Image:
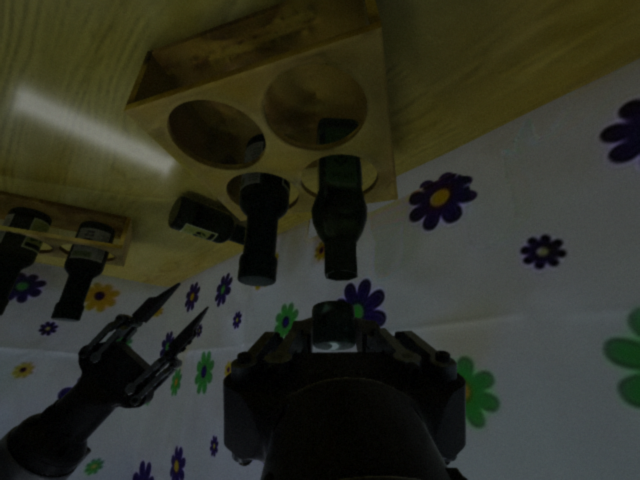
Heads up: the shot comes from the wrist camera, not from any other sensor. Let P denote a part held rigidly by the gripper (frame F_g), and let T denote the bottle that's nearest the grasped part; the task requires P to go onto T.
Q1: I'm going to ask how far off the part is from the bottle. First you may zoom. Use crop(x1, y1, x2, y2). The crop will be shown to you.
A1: crop(250, 220, 380, 350)
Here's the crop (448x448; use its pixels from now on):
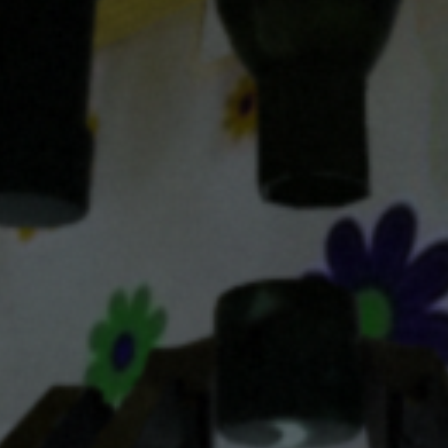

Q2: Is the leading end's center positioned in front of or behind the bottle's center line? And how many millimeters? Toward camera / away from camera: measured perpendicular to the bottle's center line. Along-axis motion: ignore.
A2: Unclear from this view: somewhere between 1.0 mm in front and 10.0 mm behind. A closer look or another angle would help.

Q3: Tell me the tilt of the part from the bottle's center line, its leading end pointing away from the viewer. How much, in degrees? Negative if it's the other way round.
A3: +7

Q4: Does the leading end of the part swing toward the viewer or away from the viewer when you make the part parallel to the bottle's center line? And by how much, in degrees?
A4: toward, 7°

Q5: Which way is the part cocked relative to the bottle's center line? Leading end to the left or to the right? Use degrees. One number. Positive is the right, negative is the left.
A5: 0

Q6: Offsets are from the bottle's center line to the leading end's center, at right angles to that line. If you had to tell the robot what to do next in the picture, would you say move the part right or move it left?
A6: I'd say move it right.

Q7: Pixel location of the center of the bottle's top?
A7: (315, 192)

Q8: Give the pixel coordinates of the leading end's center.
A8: (286, 299)

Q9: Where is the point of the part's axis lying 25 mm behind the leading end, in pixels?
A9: (289, 416)

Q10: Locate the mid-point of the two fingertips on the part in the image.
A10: (285, 348)

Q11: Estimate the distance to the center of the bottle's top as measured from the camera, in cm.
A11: 22.7 cm

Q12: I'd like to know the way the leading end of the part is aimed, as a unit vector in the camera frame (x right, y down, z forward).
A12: [0.00, -0.85, 0.53]

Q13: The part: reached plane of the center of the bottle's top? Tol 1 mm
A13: no

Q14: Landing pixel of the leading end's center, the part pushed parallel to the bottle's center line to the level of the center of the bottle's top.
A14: (284, 201)
